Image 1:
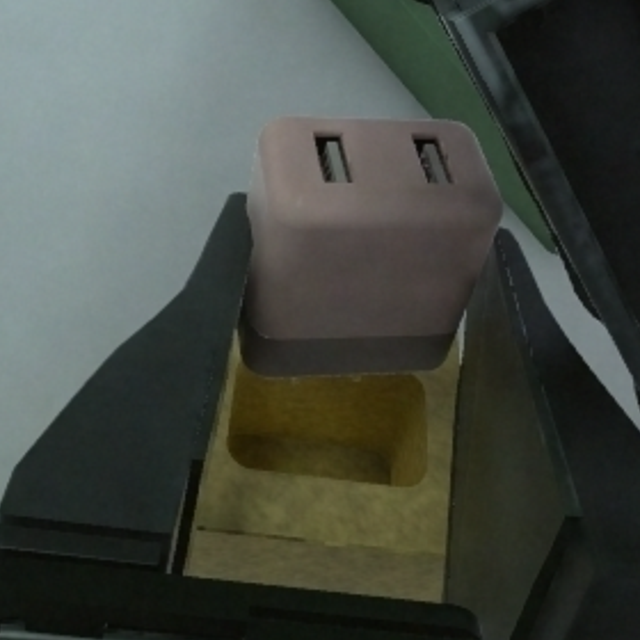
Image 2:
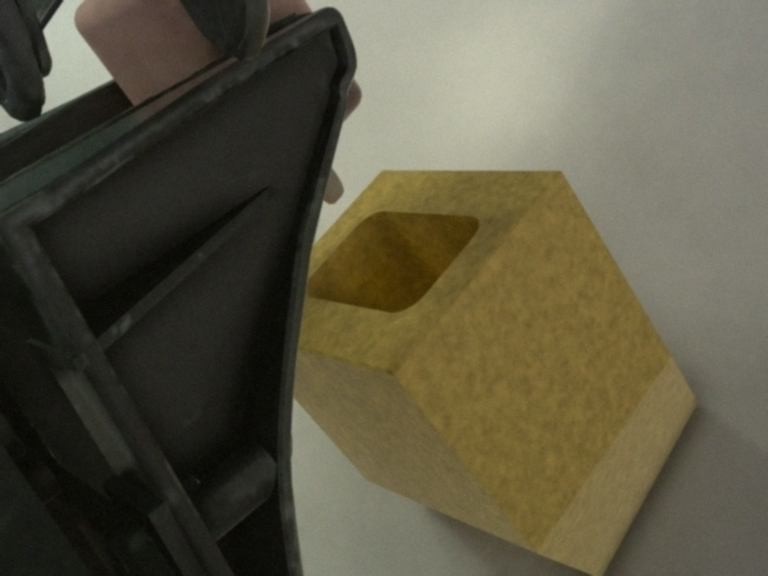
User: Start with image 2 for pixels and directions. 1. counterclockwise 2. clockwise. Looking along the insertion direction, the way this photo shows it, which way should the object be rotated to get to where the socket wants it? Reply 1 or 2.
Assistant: 2
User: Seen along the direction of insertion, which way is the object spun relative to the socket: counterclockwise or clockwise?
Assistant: It's spun counterclockwise.
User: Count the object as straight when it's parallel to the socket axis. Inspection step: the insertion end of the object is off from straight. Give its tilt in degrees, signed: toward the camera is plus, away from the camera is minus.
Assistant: 2°
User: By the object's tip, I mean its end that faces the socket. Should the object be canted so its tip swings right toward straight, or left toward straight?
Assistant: Right
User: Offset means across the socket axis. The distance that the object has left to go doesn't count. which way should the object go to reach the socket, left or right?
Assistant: right
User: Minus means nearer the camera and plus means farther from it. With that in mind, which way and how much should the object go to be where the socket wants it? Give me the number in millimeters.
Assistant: -3.1 mm
